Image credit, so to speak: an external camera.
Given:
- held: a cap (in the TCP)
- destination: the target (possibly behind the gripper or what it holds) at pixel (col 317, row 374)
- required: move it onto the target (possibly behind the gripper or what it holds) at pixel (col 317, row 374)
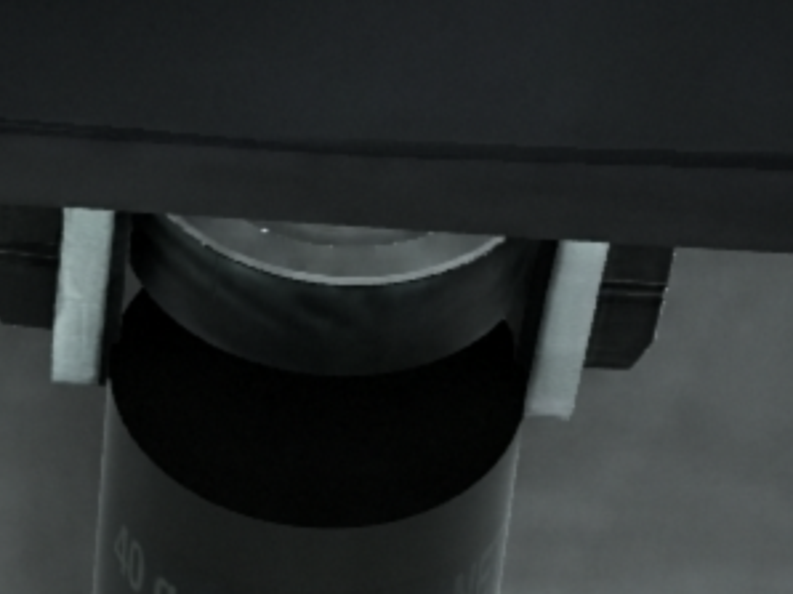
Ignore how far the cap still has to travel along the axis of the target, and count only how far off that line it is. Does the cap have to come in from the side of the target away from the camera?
Yes

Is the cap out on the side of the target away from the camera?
Yes
